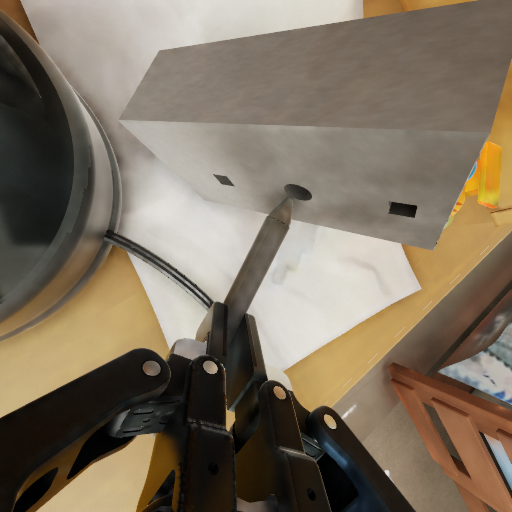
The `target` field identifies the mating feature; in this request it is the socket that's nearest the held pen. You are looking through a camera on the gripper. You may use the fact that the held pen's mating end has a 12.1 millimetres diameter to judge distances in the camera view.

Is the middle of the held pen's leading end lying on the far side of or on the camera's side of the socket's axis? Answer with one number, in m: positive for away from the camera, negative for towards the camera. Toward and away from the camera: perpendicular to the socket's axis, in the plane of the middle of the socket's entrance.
0.0048

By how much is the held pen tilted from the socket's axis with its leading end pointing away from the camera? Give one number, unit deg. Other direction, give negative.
-14

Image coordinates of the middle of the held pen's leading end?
[290, 197]

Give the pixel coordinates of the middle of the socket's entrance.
[297, 192]

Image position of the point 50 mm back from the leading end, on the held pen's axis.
[242, 293]

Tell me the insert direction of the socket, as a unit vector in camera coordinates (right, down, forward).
[0.39, -0.90, 0.18]

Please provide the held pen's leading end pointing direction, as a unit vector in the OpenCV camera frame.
[0.45, -0.89, -0.07]

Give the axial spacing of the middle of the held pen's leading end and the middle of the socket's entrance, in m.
0.0015 m

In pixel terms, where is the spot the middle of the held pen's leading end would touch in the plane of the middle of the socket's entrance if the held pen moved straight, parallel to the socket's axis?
[291, 195]

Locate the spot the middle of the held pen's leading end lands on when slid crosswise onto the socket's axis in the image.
[296, 195]
